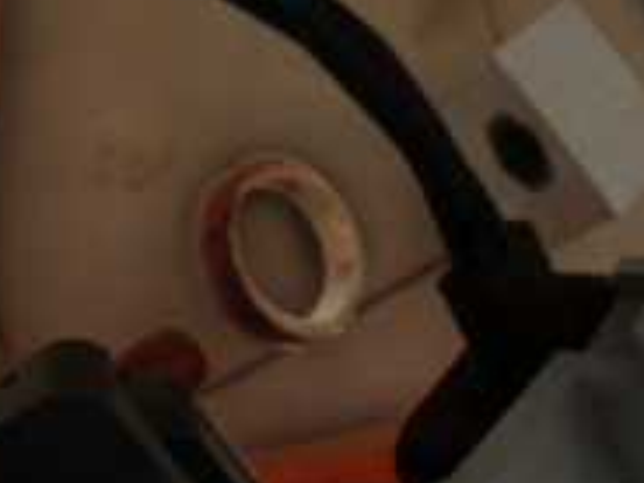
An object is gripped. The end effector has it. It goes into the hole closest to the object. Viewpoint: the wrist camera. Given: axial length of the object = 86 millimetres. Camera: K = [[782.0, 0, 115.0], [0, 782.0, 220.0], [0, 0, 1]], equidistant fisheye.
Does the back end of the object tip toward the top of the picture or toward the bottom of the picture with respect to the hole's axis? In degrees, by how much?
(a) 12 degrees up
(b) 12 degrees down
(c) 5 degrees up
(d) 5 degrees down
d
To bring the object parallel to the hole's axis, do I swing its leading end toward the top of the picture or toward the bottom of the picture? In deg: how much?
Down, 5 degrees
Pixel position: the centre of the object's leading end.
(196, 343)
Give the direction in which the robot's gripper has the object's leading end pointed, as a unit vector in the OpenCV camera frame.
[0.78, -0.62, 0.13]
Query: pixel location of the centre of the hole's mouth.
(518, 153)
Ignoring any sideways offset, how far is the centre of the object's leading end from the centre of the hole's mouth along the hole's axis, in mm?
100.9 mm
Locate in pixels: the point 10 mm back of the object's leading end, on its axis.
(163, 370)
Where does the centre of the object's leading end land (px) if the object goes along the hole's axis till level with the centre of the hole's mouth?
(496, 123)
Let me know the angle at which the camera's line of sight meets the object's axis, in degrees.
84 degrees
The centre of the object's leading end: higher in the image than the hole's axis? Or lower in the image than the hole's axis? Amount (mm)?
Higher, 9.9 mm
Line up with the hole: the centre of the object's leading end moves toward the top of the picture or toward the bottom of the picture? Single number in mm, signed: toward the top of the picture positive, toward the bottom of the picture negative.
-9.9
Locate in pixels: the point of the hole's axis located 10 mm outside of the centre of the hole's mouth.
(494, 172)
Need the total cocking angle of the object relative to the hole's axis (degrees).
5 degrees
